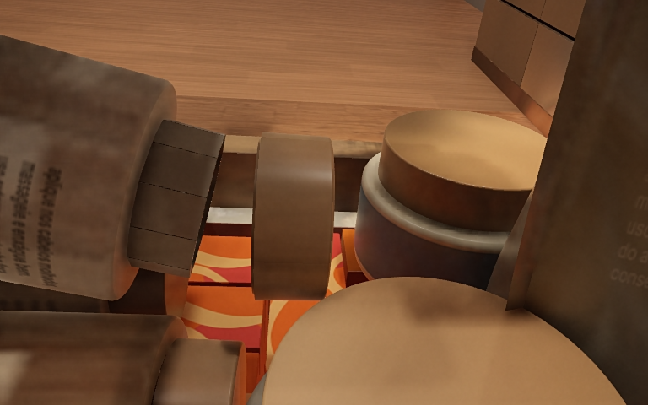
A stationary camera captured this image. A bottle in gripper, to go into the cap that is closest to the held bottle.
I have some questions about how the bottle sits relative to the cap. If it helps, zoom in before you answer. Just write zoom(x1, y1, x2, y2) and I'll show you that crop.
zoom(0, 0, 390, 390)
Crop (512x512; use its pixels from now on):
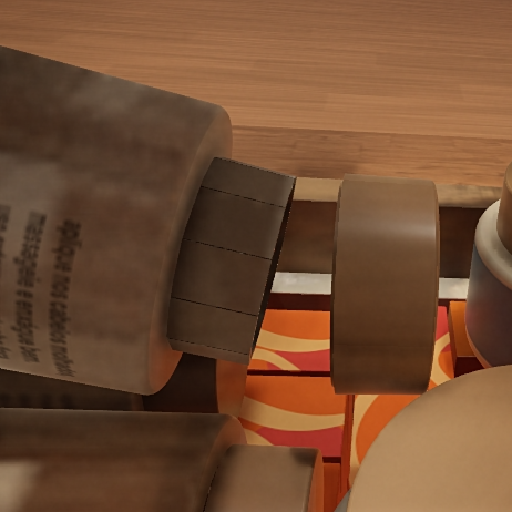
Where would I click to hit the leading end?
(274,269)
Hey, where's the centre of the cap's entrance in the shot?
(338,283)
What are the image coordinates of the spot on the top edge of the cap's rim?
(342,184)
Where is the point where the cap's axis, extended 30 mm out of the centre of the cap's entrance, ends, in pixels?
(190,277)
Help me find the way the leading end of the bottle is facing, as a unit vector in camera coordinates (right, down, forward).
[0.96, 0.23, 0.19]
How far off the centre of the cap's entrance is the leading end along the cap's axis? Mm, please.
13.0 mm
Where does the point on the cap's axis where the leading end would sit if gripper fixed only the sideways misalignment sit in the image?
(275,280)
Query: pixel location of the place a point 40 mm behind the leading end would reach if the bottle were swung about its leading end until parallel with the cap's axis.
(70,260)
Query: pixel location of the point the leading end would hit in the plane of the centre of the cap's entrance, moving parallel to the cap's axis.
(338,272)
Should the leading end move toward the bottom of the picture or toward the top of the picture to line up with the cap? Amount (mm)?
Down, 2.3 mm
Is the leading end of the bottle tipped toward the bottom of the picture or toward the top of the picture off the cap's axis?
Down
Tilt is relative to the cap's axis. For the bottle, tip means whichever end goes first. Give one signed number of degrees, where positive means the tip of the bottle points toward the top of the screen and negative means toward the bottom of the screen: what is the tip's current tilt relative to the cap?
-11
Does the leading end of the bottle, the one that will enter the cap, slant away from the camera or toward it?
away
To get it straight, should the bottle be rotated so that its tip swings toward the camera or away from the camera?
Toward the camera
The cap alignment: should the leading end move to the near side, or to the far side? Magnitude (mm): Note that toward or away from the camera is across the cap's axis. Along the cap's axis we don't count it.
Hard to tell from this view: probably between 13.0 mm to the near side and 5.0 mm to the far side. I'd look again from closer, or from another side.
